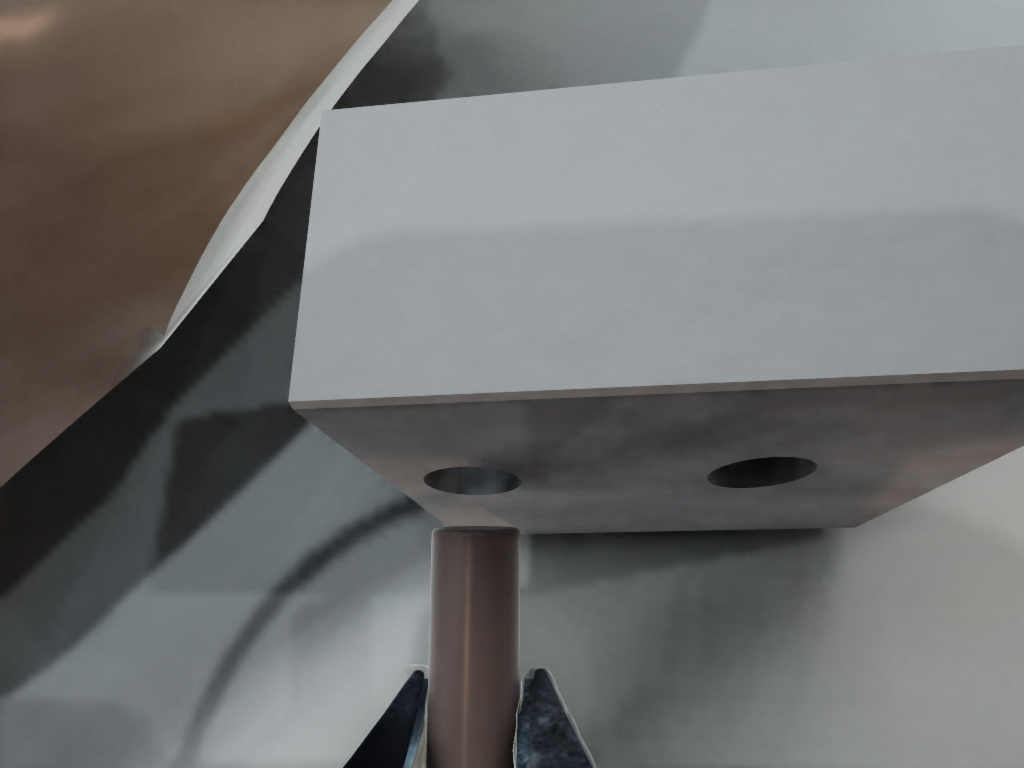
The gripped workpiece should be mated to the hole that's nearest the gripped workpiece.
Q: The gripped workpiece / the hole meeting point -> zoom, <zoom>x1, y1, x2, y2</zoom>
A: <zoom>280, 318, 730, 768</zoom>
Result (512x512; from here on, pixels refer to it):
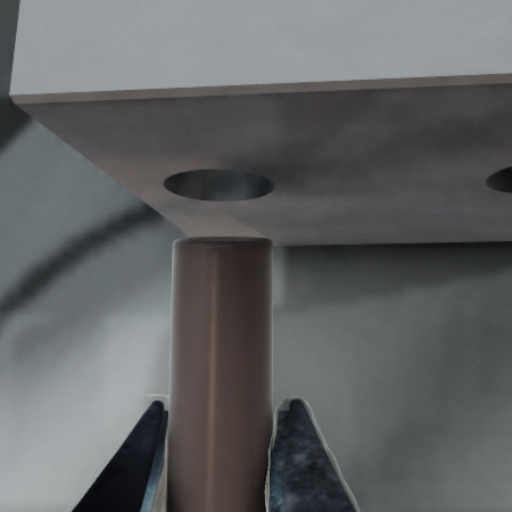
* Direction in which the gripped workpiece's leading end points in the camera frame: [0.00, -0.99, 0.16]
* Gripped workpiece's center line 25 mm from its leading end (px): (220, 460)
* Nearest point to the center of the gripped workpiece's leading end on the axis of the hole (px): (218, 241)
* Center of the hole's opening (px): (219, 186)
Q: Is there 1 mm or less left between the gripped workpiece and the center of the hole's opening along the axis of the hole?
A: No
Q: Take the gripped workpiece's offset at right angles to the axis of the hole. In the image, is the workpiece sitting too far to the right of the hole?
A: Yes
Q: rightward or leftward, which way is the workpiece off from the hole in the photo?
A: rightward
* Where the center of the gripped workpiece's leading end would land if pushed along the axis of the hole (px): (224, 182)
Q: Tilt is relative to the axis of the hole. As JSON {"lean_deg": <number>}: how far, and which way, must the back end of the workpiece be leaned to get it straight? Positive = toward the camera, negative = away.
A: {"lean_deg": 11}
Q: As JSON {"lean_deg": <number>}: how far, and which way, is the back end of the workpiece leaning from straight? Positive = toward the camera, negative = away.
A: {"lean_deg": -11}
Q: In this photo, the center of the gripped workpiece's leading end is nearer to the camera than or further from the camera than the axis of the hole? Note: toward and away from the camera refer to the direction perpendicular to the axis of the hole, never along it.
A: Nearer
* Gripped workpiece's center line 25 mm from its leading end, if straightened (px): (219, 468)
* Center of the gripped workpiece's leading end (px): (223, 238)
